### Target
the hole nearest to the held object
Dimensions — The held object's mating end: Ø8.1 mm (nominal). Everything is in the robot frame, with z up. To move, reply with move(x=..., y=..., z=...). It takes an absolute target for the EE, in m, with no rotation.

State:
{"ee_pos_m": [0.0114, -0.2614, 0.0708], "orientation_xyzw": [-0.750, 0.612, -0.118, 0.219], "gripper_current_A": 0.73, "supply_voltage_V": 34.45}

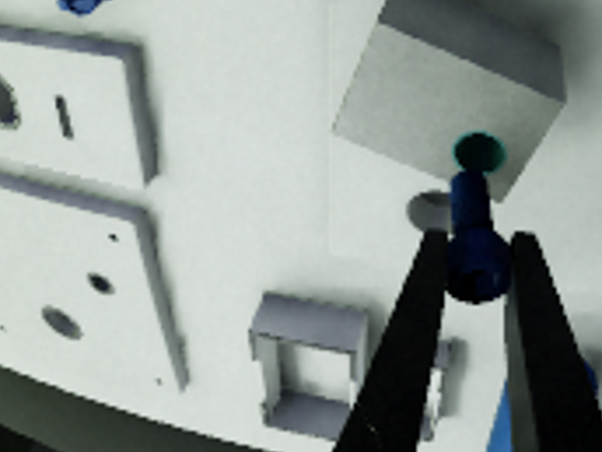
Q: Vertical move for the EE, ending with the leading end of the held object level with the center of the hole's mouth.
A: move(x=0.0114, y=-0.2614, z=0.0659)
